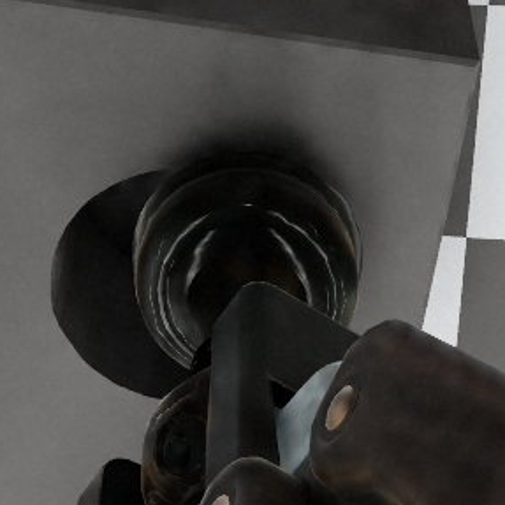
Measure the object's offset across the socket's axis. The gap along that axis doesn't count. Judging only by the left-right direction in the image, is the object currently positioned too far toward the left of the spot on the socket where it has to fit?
No
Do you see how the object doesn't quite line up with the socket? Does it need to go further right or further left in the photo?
It needs to go further left.
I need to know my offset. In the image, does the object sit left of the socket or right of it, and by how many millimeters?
Right of it, 8 mm
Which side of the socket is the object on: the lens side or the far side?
the lens side
